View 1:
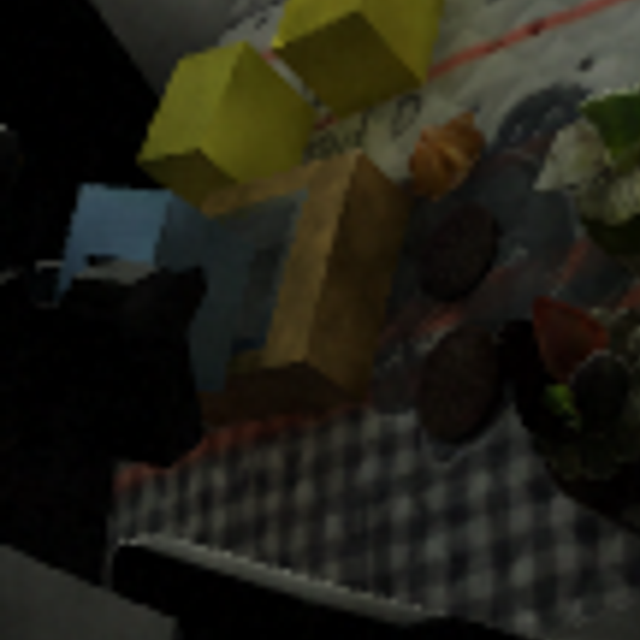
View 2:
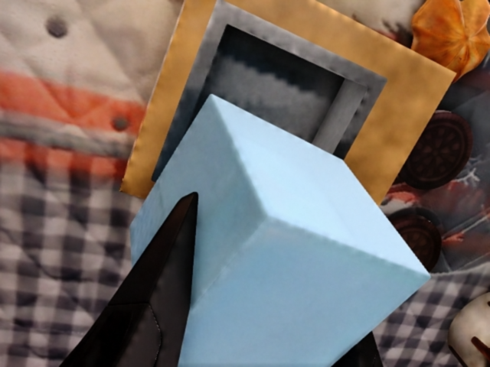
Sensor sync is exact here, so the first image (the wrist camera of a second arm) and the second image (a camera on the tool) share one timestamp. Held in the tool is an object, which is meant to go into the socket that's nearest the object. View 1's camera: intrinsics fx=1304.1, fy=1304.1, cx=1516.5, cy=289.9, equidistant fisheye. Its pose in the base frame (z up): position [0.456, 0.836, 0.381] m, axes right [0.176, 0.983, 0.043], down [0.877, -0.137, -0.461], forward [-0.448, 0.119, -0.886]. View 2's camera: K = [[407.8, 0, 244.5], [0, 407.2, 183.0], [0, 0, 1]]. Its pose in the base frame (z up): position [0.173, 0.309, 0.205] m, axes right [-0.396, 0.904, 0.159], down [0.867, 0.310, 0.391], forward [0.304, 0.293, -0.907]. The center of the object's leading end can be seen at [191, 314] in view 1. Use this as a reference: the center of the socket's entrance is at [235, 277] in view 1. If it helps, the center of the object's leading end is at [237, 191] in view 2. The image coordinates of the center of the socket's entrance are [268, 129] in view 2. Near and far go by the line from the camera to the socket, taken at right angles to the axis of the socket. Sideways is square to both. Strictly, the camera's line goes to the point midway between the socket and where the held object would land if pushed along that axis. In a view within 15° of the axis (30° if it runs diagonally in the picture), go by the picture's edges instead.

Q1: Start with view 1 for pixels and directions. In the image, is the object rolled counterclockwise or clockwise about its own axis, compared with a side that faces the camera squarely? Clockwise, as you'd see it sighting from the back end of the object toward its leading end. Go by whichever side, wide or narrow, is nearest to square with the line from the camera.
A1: counterclockwise
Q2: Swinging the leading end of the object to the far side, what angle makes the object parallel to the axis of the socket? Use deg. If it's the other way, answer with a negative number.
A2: -14
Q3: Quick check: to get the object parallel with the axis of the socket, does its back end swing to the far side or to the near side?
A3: far side
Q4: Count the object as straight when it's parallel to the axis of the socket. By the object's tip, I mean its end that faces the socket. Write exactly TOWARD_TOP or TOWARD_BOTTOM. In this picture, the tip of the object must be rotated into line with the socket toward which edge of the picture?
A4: TOWARD_BOTTOM
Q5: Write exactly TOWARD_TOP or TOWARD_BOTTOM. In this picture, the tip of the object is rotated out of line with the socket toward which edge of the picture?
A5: TOWARD_TOP
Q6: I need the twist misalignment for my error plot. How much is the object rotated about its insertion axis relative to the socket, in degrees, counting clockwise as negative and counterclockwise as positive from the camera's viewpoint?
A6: -8°
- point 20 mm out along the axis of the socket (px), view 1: [206, 254]
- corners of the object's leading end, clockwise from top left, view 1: [163, 239], [255, 246], [224, 394], [132, 381]
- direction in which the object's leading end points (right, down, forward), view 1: [-0.25, 0.31, 0.92]
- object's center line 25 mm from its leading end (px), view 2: [254, 236]
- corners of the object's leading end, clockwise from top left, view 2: [210, 91], [342, 159], [256, 262], [127, 225]
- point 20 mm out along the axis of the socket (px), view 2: [280, 144]
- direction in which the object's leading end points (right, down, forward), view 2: [-0.25, -0.59, 0.77]
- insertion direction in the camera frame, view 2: [-0.16, -0.39, 0.91]
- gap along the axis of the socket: 15.2 mm
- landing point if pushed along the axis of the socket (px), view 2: [232, 176]
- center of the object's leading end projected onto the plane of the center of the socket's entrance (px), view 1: [214, 331]
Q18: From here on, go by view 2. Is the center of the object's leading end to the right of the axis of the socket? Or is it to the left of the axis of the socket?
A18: left
